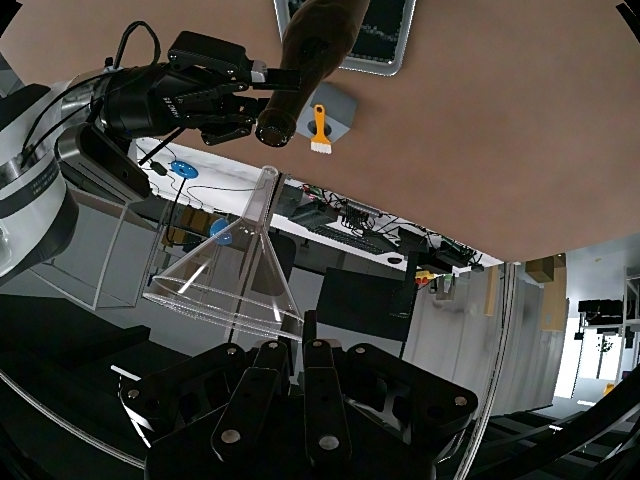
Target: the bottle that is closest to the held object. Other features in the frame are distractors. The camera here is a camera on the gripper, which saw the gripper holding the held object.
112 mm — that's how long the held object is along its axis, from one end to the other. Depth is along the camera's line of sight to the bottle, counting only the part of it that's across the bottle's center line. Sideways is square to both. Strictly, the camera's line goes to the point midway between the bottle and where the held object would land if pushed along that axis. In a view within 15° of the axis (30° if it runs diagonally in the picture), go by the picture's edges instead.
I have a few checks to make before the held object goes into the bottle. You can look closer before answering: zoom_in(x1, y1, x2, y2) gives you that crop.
zoom_in(200, 90, 340, 230)
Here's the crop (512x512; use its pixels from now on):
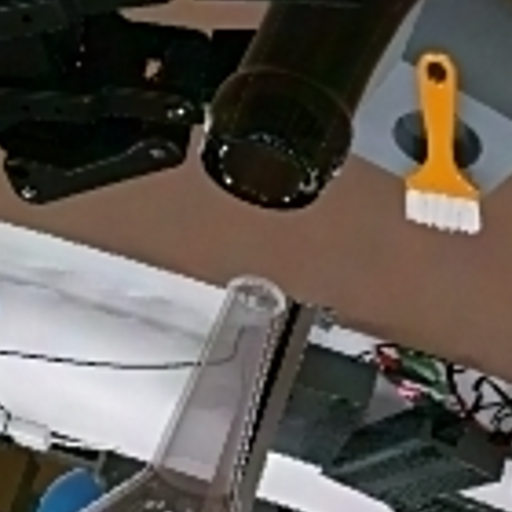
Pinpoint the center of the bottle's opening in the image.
(260, 173)
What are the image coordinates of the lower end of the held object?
(257, 294)
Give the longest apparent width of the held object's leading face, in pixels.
61
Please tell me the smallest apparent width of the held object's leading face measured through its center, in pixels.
36
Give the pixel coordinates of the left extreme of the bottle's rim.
(217, 157)
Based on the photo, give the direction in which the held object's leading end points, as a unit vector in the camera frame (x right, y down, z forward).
[0.18, -0.89, 0.41]
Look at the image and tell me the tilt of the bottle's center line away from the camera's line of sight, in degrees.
57
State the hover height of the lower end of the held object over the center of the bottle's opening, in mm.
30.9
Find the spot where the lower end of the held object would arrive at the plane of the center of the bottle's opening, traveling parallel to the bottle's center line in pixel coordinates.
(304, 175)
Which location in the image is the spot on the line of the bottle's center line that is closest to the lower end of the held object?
(211, 290)
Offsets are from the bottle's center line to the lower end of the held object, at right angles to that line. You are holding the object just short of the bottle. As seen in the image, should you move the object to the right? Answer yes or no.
No
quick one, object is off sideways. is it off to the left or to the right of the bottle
to the right
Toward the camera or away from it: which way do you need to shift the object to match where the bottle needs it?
Away
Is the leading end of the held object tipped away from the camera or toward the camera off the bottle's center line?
Away
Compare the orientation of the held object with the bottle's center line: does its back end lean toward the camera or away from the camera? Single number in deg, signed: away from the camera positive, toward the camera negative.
-10
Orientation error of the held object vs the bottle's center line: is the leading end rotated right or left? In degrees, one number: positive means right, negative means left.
0
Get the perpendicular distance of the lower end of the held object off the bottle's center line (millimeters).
10.6
